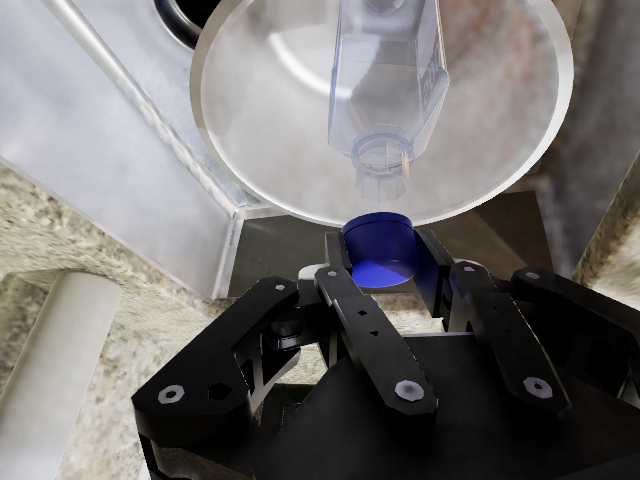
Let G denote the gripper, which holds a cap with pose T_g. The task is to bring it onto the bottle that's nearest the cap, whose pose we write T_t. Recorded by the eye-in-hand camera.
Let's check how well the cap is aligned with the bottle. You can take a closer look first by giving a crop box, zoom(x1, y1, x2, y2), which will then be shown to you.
zoom(290, 110, 490, 310)
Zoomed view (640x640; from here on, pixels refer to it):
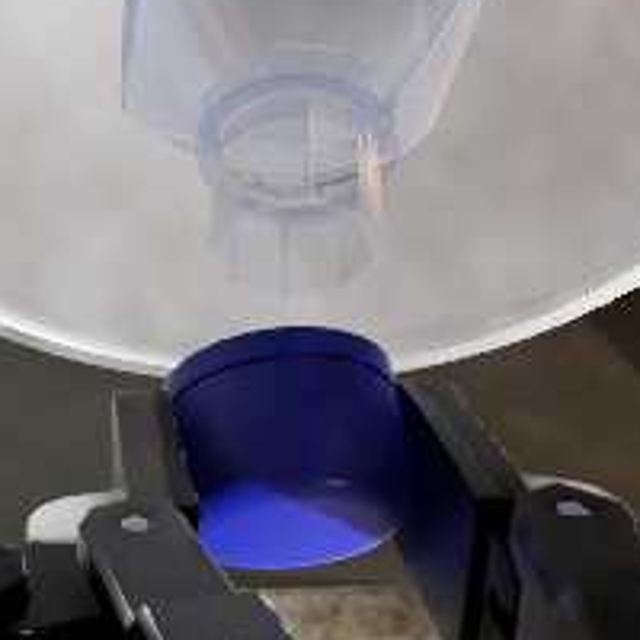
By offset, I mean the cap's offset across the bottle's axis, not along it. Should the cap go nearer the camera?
No
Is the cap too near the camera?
Yes
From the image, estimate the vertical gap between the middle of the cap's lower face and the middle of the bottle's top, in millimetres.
26 mm
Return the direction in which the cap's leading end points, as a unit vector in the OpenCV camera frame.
[-0.05, -0.89, 0.46]
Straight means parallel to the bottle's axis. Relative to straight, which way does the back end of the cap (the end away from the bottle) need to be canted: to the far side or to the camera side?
Camera side
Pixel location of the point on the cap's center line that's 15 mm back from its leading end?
(289, 485)
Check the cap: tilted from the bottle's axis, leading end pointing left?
yes
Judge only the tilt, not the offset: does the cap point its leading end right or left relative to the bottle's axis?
left
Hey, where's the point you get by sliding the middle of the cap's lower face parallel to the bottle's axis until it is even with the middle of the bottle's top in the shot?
(277, 237)
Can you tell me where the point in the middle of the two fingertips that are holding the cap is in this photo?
(277, 444)
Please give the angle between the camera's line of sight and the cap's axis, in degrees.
62°
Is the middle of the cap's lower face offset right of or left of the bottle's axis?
left
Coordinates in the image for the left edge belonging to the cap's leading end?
(162, 398)
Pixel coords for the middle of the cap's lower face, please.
(276, 386)
